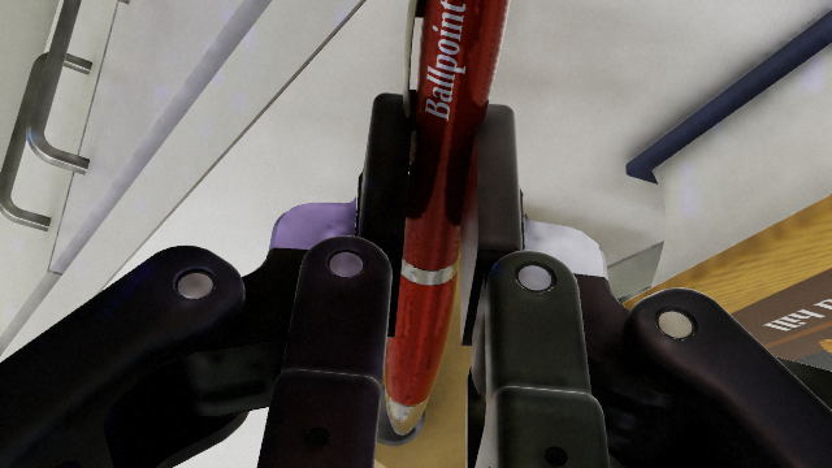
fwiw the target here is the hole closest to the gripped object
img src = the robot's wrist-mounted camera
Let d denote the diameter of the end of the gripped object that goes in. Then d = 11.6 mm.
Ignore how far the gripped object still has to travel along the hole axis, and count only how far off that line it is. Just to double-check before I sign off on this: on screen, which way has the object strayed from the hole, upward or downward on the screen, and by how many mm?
Downward, 3.7 mm
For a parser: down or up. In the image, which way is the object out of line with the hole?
down
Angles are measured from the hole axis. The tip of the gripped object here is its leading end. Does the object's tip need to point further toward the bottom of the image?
No
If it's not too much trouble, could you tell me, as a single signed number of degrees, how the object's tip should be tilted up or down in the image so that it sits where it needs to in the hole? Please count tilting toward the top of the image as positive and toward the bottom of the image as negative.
+21.5°
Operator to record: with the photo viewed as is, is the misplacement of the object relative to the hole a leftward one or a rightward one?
Rightward
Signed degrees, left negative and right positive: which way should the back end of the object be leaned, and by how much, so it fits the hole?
-3.7°
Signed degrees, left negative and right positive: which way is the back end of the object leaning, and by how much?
+3.7°
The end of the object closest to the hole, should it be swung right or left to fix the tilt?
It should be swung right.
